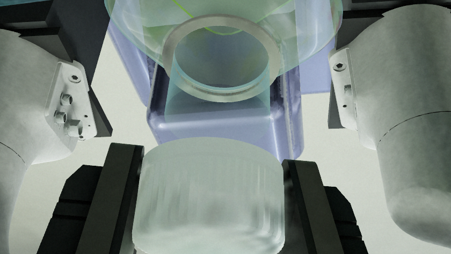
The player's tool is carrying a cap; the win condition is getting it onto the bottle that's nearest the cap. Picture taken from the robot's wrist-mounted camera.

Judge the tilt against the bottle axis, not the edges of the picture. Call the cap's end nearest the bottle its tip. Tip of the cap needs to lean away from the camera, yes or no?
Yes

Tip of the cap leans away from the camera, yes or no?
No
